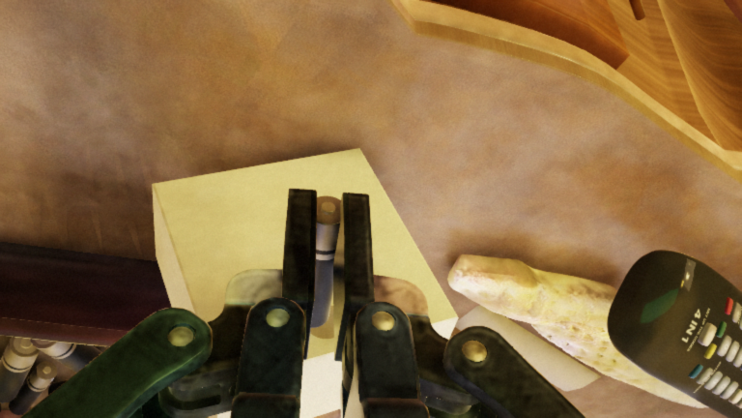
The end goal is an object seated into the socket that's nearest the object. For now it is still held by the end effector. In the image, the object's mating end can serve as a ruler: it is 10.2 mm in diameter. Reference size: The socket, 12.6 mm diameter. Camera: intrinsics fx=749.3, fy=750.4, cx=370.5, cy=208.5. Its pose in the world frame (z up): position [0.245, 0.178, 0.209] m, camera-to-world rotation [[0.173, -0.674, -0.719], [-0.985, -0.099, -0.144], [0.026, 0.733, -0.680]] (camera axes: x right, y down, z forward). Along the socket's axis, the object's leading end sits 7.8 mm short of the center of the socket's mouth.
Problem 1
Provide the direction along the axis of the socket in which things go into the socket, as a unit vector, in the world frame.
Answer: [-1.00, 0.00, 0.00]
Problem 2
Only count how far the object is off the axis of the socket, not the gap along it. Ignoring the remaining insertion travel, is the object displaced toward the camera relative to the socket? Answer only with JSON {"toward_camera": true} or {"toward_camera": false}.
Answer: {"toward_camera": true}
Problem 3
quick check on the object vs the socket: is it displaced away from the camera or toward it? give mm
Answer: toward the camera, 4.2 mm
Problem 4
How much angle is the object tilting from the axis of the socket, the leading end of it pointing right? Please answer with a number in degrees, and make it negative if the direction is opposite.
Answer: +1.5
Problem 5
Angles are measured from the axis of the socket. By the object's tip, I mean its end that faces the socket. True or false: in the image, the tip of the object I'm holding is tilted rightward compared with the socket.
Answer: True
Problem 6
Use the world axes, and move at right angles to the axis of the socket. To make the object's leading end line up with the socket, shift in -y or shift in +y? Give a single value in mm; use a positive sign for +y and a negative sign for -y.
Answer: -4.8
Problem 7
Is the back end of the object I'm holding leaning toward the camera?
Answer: No.
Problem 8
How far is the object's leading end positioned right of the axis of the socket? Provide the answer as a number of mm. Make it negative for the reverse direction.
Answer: -4.2
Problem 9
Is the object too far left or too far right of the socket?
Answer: left
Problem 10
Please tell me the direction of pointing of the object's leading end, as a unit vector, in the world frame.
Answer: [-1.00, -0.02, 0.03]
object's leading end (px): [311, 314]
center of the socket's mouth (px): [324, 321]
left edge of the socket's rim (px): [304, 316]
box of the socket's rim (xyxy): [303, 303, 345, 338]
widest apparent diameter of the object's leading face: 35 px
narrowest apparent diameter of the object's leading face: 28 px
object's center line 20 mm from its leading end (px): [318, 270]
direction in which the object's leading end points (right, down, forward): [-0.15, 0.70, 0.70]
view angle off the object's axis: 37.1 degrees
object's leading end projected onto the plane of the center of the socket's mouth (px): [308, 329]
